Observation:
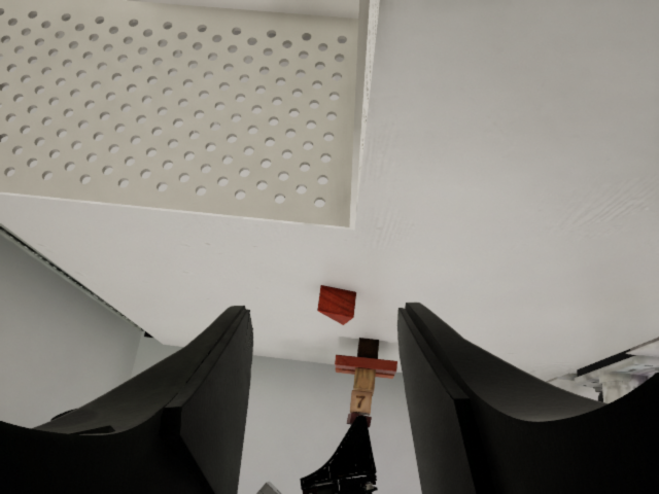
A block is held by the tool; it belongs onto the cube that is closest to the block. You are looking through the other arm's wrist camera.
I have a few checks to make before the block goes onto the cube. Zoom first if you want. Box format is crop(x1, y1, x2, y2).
crop(310, 350, 420, 460)
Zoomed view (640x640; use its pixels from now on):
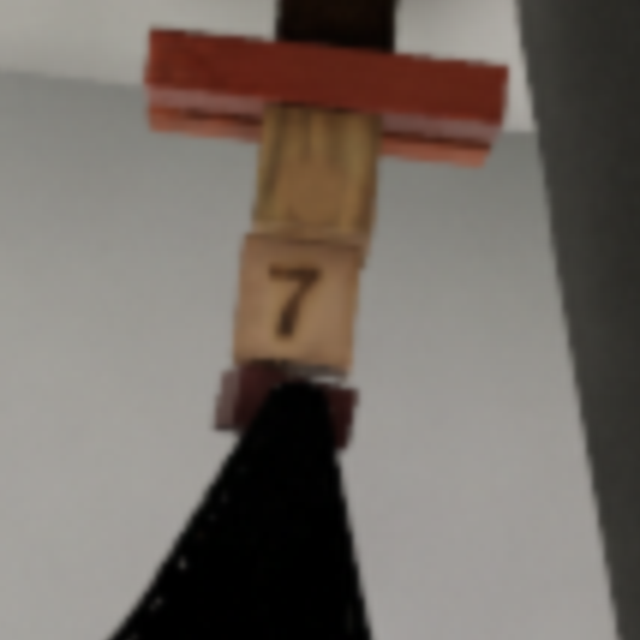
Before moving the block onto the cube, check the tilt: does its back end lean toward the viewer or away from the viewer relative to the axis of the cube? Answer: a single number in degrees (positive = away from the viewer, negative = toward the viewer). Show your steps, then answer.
If it were straight, the block would be seen about 85° from end-on
It's seen about 85° from end-on
Its back end leans 85 - 85 = 0°
Answer: 0
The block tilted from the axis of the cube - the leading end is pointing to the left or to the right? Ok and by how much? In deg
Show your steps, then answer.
Leading end at [289, 379]
10 mm back along its center line: [282, 421]
If it were straight, that would be at [285, 421]
The difference has a component of 3.6 px to the left
At about 4.09 px/mm, that's 3.6 / 4.09 = 0.9 mm
Its back end leans asin(0.9 / 10) = 5° that way, so its leading end points to the right
Answer: 5° right
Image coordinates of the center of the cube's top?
[290, 369]
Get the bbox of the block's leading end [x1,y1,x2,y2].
[222, 362, 359, 395]
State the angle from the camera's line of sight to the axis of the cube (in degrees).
85
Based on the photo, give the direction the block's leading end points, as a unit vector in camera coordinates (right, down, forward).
[0.20, -0.91, 0.36]
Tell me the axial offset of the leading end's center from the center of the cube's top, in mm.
2.4
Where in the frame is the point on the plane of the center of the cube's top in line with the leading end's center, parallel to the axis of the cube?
[290, 369]
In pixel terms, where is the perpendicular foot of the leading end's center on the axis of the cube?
[289, 379]
